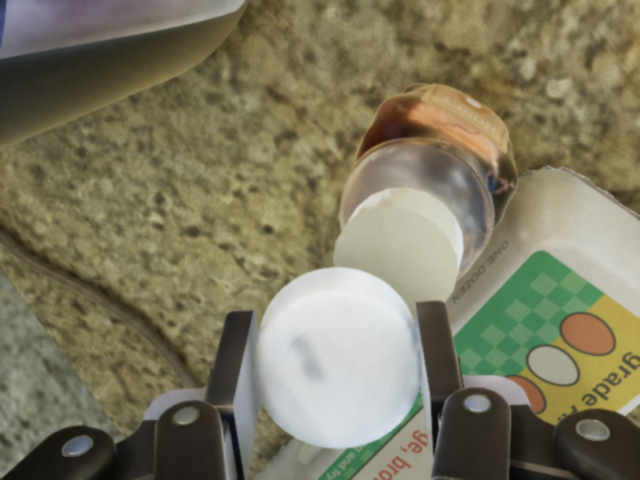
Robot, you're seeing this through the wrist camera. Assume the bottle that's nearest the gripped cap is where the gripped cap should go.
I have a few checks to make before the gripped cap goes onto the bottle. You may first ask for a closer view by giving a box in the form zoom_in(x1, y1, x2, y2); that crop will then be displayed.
zoom_in(170, 140, 500, 470)
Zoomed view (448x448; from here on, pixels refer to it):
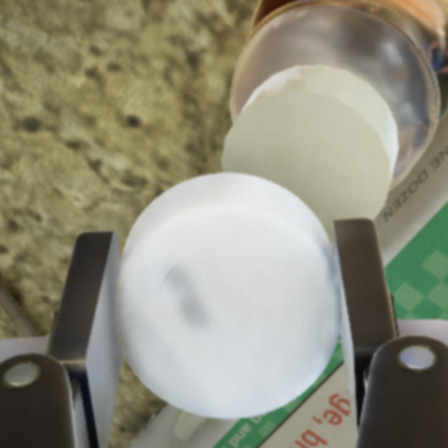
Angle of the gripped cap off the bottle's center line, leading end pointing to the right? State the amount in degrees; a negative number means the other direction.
-8.9
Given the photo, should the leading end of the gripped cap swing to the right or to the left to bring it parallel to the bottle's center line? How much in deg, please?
Right, 8.9 degrees
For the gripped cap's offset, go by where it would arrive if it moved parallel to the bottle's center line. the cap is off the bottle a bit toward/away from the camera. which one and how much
away, 15 mm
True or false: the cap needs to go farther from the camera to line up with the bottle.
False
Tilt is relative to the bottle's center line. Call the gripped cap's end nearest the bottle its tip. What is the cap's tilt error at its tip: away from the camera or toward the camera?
The tip is off by 16.7° away from the camera.
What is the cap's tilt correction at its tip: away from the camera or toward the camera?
The tip needs 16.7° toward the camera.
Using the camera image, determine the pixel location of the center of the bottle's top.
[304, 171]
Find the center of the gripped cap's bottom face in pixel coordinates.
[227, 276]
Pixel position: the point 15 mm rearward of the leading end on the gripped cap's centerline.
[226, 307]
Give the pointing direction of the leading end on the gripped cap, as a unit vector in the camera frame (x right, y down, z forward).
[0.04, -0.20, 0.98]
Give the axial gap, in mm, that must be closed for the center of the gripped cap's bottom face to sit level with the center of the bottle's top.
25 mm
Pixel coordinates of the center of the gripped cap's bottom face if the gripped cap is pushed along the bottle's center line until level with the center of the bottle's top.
[257, 215]
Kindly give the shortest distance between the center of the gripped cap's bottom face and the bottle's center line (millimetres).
15 mm
